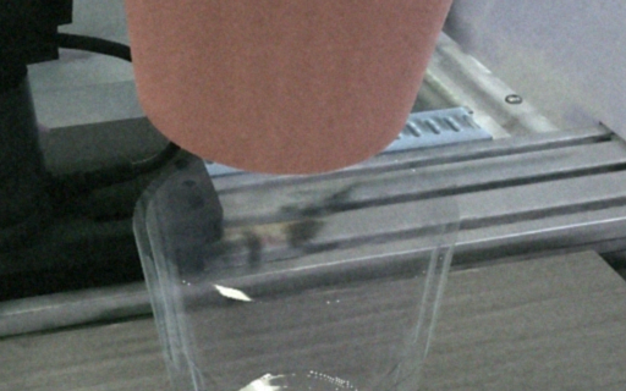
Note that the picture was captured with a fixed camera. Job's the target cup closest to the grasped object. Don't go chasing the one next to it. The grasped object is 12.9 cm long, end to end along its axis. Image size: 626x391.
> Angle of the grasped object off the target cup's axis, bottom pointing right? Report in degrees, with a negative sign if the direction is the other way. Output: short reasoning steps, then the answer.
Bottom at (272, 99)
20 mm back along its center line: (281, 16)
If it were straight, that would be at (270, 10)
The difference has a component of 10.6 px right
At about 4.73 px/mm, that's 10.6 / 4.73 = 2.2 mm
Its top leans asin(2.2 / 20) = 6° that way, so its bottom points left
=> -6

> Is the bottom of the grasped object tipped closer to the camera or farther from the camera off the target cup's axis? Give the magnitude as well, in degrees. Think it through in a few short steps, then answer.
If it were straight, the grasped object would be seen about 67° from end-on
It's seen about 58° from end-on
Its top leans 67 - 58 = 9° closer to the camera, so its bottom points farther from the camera
=> Farther, 9 degrees

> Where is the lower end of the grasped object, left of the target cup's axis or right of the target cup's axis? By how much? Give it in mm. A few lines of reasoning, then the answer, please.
Bottom at (272, 99), target cup at (294, 207)
Gap along the axis ≈ 34.1 mm
Pushed straight in, it lands at (274, 227)
Its miss has a component of 20.5 px left
Scale that way ≈ 3.93 px/mm
Offset = 20.5 / 3.93 = 5.2 mm
=> Left, 5.2 mm

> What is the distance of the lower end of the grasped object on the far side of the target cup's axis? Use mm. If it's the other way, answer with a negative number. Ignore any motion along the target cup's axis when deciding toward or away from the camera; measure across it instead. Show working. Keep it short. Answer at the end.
Bottom at (272, 99), target cup at (294, 207)
Gap along the axis ≈ 34.1 mm
Pushed straight in, it lands at (274, 227)
Its miss has a component of 19.4 px closer to the camera
Scale that way ≈ 2.03 px/mm
Offset = 19.4 / 2.03 = 9.6 mm
=> -9.6
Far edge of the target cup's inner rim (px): (292, 141)
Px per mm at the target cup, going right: 3.9
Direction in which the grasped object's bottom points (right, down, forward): [-0.08, 0.71, 0.70]
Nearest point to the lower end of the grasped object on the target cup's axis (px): (294, 82)
